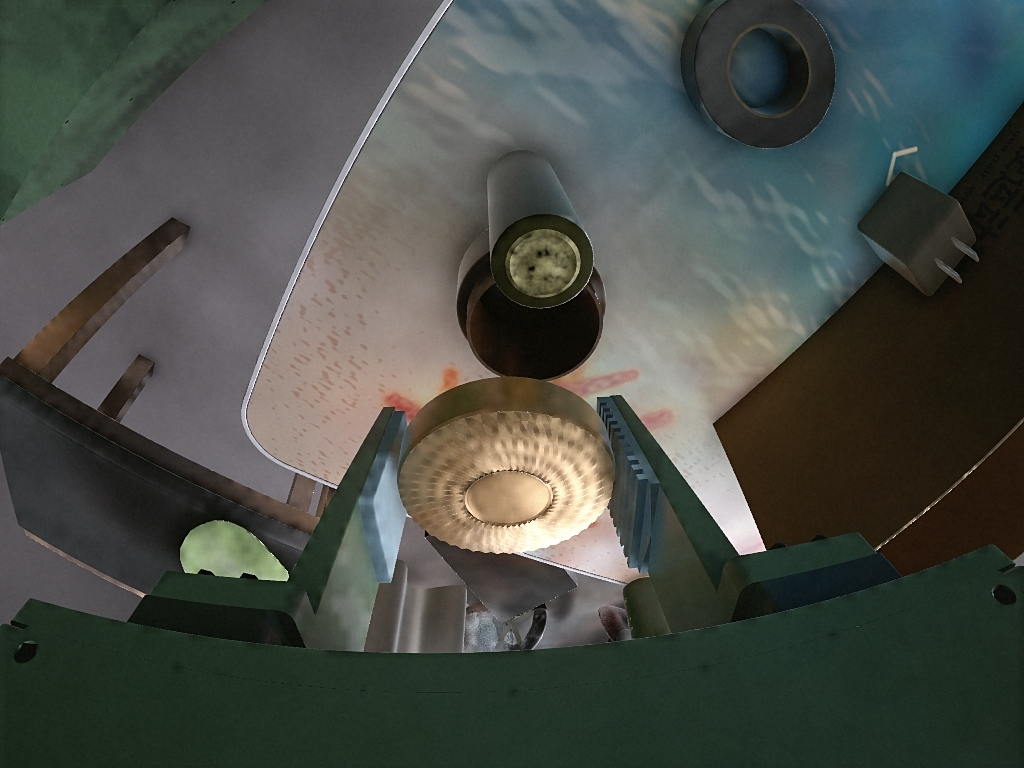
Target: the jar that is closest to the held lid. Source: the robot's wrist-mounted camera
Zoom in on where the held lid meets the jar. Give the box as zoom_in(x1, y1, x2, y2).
zoom_in(220, 200, 590, 570)
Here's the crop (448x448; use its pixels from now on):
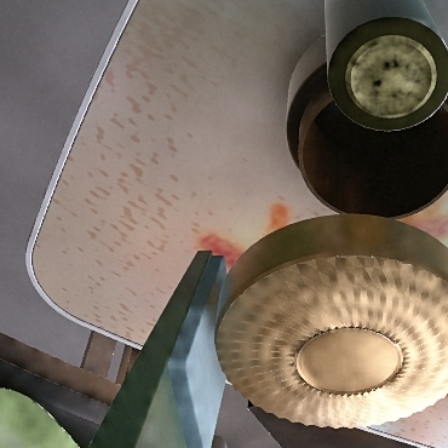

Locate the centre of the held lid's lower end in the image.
[345, 313]

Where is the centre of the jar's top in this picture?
[381, 155]

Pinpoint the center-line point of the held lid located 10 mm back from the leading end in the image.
[347, 348]

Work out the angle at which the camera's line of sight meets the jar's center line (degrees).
32°

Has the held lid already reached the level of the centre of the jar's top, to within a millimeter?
No

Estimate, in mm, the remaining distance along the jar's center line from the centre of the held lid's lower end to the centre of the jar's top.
53 mm

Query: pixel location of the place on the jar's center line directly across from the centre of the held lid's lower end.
[404, 289]

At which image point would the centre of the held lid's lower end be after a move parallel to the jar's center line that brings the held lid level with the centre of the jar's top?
[337, 177]

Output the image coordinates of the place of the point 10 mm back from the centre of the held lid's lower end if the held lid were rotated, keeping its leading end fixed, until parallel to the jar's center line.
[348, 348]

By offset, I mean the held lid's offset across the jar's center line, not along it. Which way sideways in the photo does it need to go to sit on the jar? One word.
right

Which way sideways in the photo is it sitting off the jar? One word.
left

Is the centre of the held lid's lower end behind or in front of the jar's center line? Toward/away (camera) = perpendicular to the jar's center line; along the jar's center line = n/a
Behind

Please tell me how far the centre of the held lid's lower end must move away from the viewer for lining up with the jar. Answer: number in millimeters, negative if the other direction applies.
-6

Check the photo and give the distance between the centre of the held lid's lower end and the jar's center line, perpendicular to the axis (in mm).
14 mm
